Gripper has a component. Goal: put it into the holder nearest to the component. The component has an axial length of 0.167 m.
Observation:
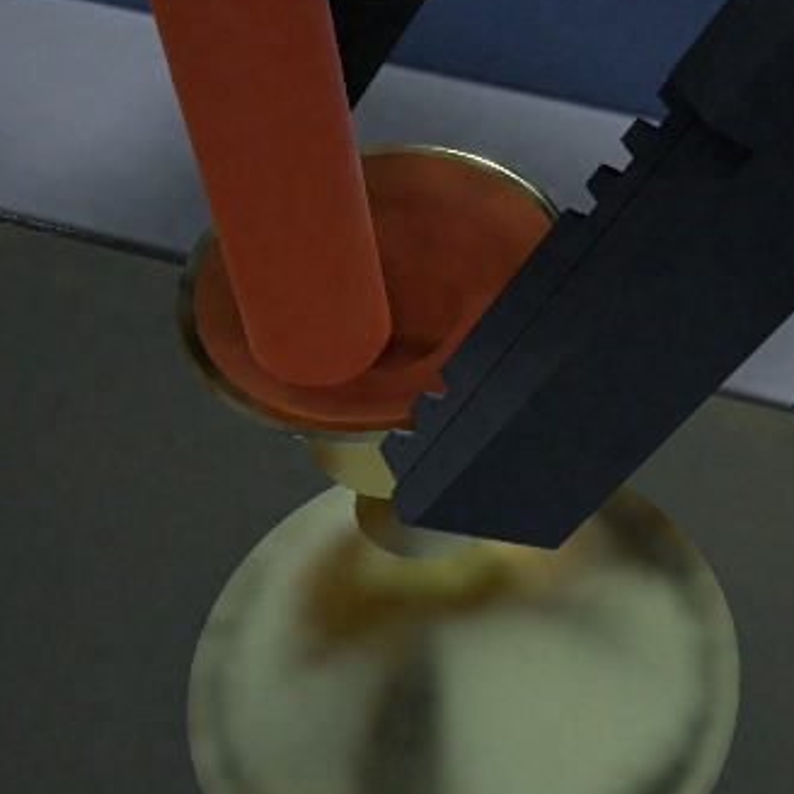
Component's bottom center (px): (322, 339)
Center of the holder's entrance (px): (379, 276)
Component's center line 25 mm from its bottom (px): (261, 89)
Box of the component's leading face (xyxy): [252, 290, 392, 391]
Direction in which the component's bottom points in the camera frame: [0.02, 0.63, 0.78]
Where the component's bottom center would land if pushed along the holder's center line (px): (325, 350)

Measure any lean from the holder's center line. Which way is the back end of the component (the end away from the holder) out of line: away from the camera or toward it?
Away from the camera

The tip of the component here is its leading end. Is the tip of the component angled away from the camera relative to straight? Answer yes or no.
no

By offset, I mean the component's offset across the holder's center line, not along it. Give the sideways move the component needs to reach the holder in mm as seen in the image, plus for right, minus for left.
+5.9 mm

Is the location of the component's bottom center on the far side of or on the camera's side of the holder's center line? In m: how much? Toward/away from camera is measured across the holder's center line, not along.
Camera's side, 0.0070 m

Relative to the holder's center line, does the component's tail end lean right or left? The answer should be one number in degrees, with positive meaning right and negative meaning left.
+1

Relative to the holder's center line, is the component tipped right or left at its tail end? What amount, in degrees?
Right, 1°
